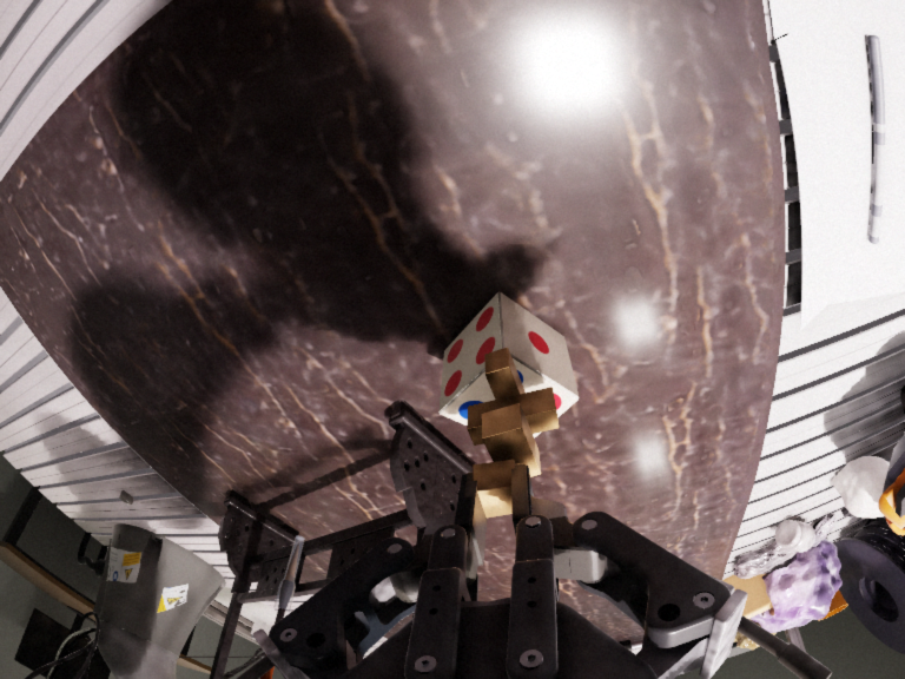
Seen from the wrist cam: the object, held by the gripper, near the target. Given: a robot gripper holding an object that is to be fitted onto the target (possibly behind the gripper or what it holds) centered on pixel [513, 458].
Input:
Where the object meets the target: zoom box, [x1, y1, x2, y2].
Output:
[450, 400, 590, 540]
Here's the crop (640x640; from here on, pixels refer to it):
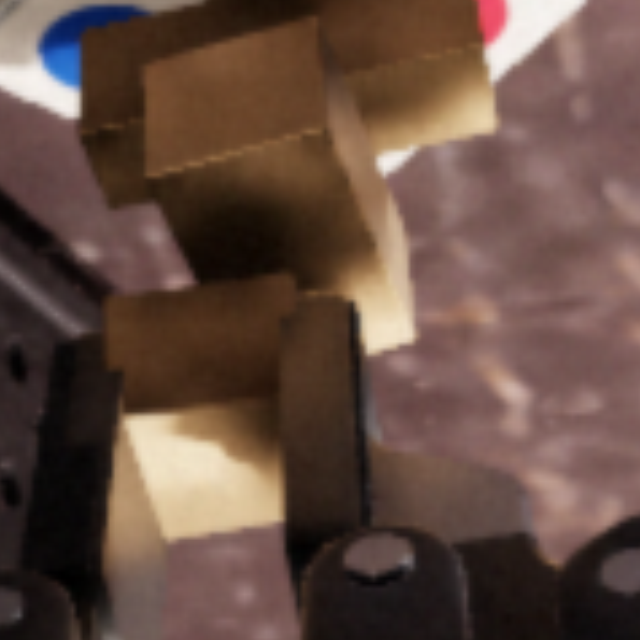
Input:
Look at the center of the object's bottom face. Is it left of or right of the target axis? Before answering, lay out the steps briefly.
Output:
Leading end at (220, 344), target at (287, 269)
Gap along the axis ≈ 5.7 mm
Pushed straight on, it lands at (218, 297)
Its miss has a component of 70.2 px left
Scale that way ≈ 10.42 px/mm
Offset = 70.2 / 10.42 = 6.7 mm
Final answer: left
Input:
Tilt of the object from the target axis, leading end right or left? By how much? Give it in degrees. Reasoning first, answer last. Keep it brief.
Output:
Leading end at (220, 344)
10 mm back along its center line: (224, 427)
If it were straight, that would be at (222, 431)
The difference has a component of 1.9 px right
At about 10.91 px/mm, that's 1.9 / 10.91 = 0.2 mm
Its rear end leans asin(0.2 / 10) = 1° that way, so its leading end points left
Final answer: left, 1 deg
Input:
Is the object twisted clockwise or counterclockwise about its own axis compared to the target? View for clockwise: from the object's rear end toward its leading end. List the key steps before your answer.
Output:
Across its leading end, its midline runs from (130, 360) to (310, 327)
Matched to the target, that would run from (132, 364) to (309, 323)
So it's rolled about 4° clockwise
Final answer: clockwise
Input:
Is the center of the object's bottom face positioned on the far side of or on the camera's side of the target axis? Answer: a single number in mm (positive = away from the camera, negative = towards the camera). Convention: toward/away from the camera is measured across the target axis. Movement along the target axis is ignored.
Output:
3.8
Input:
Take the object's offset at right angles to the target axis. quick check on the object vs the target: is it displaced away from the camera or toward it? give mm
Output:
away from the camera, 3.8 mm
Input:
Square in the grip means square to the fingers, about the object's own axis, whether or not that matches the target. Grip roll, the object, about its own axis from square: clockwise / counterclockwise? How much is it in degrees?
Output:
counterclockwise, 3 deg
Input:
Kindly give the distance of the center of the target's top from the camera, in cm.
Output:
19.9 cm
